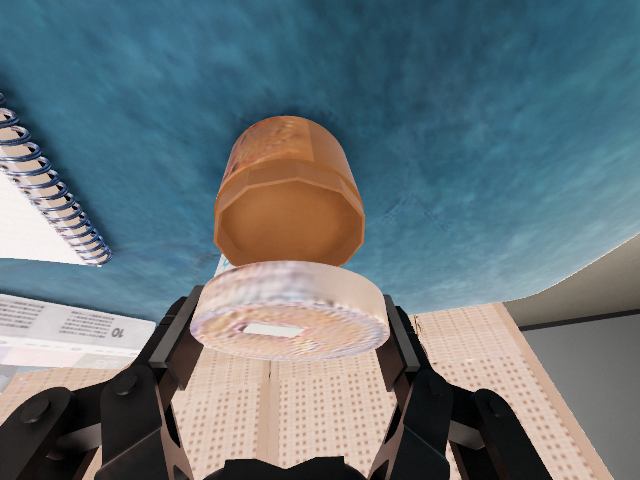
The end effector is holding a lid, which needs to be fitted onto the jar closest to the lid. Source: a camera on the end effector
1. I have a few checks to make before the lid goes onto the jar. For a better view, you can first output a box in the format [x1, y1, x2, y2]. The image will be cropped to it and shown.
[150, 40, 480, 370]
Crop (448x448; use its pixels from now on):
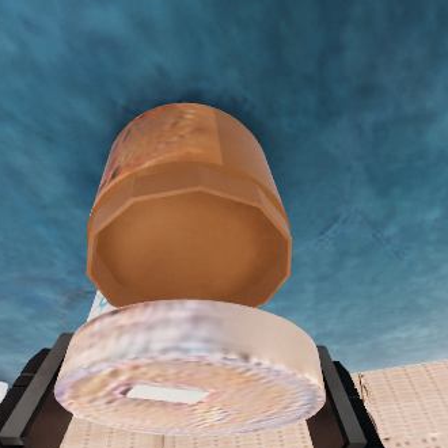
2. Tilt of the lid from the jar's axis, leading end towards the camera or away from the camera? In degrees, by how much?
Towards, 1°
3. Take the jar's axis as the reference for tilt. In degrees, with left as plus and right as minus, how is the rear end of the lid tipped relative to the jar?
+6°
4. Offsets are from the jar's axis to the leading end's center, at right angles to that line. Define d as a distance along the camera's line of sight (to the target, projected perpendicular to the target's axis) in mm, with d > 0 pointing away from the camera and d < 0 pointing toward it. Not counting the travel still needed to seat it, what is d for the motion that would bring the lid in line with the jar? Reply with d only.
-16
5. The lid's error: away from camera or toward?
Away from the camera.
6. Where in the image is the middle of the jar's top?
(194, 274)
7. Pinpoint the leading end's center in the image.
(197, 365)
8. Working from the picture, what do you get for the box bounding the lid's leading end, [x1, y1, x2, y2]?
[71, 297, 317, 400]
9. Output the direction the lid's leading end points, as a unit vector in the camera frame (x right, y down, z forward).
[-0.01, -0.76, 0.65]
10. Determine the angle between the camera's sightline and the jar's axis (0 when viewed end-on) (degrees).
49°
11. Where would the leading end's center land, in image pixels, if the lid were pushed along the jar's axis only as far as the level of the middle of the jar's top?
(195, 299)
